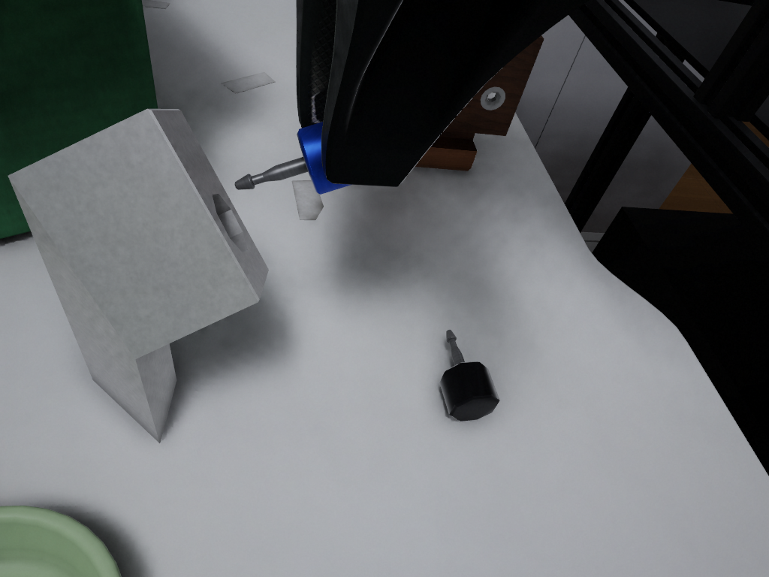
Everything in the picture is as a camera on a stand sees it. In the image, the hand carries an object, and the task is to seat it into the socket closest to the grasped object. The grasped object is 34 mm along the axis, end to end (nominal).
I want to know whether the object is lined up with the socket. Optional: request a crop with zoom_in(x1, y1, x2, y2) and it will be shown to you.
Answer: zoom_in(180, 60, 400, 280)
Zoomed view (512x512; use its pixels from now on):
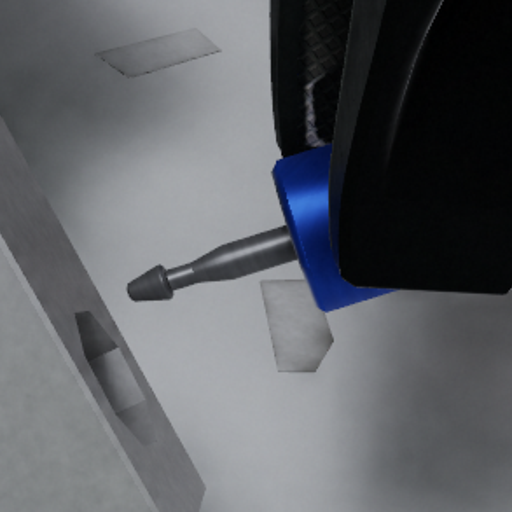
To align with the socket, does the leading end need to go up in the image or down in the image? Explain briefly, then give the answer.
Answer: Leading end at (128, 293), socket at (117, 379)
Gap along the axis ≈ 5.0 mm
Pushed straight in, it lands at (88, 312)
Its miss has a component of 72.5 px up in the image
Scale that way ≈ 9.26 px/mm
Offset = 72.5 / 9.26 = 7.8 mm
=> down
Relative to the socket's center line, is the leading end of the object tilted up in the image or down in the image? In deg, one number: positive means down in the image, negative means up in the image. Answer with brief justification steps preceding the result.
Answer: Leading end at (128, 293)
20 mm back along its center line: (299, 240)
If it were straight, that would be at (290, 217)
The difference has a component of 24.6 px down in the image
At about 9.28 px/mm, that's 24.6 / 9.28 = 2.7 mm
Its back end leans asin(2.7 / 20) = 8° that way, so its leading end points up in the image
=> -8
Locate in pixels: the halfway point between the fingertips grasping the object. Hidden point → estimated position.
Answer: (395, 243)
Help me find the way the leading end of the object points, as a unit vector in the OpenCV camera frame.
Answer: [-0.95, 0.30, -0.02]
